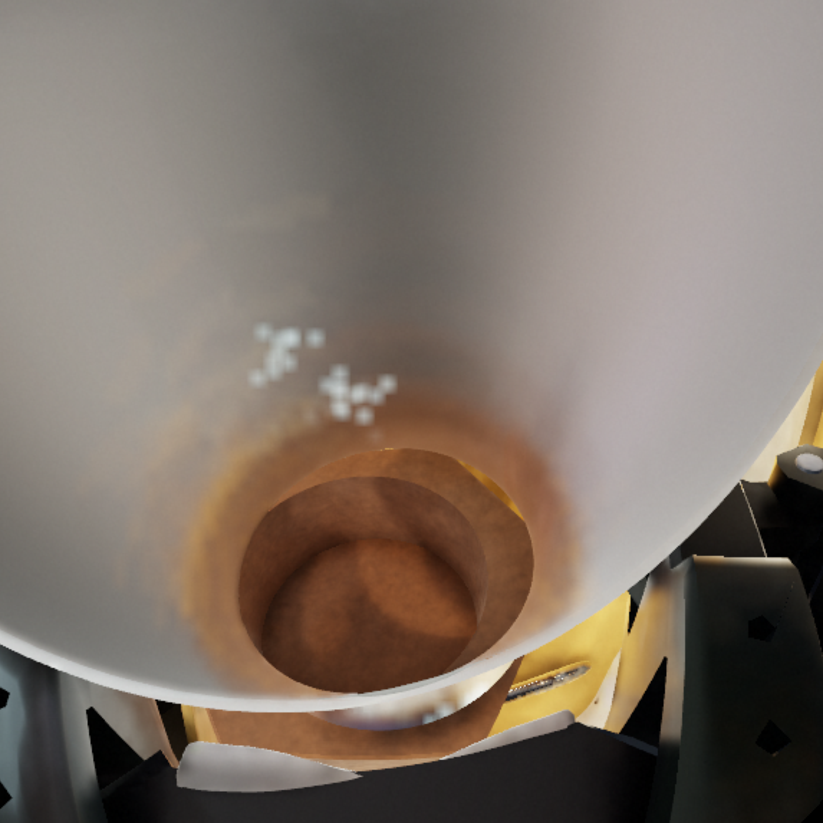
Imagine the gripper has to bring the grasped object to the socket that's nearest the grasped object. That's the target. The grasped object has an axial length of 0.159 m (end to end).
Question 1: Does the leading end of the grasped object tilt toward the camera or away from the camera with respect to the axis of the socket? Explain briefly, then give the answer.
Leading end at (384, 573)
50 mm back along its center line: (352, 451)
If it were straight, that would be at (355, 415)
The difference has a component of 31.6 px toward the camera
At about 4.2 px/mm, that's 31.6 / 4.2 = 7.5 mm
Its back end leans asin(7.5 / 50) = 9° that way, so its leading end points away from the camera
Answer: away
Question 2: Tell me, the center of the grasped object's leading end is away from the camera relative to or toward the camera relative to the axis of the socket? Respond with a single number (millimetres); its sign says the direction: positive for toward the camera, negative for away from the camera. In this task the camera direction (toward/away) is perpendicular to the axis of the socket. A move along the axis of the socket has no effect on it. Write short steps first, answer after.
Leading end at (384, 573), socket at (351, 576)
Gap along the axis ≈ 15.6 mm
Pushed straight in, it lands at (390, 600)
Its miss has a component of 33.0 px toward the camera
Scale that way ≈ 3.05 px/mm
Offset = 33.0 / 3.05 = 10.8 mm
Answer: 10.8
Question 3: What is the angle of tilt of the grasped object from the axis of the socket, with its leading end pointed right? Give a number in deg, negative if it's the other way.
2
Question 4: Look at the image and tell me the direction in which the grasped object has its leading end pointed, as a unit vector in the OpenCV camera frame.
[0.15, 0.72, 0.67]
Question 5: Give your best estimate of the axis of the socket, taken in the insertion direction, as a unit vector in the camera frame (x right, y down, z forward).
[0.14, 0.82, 0.55]
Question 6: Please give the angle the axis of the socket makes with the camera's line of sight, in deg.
31 degrees
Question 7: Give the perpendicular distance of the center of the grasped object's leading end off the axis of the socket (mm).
13.9 mm
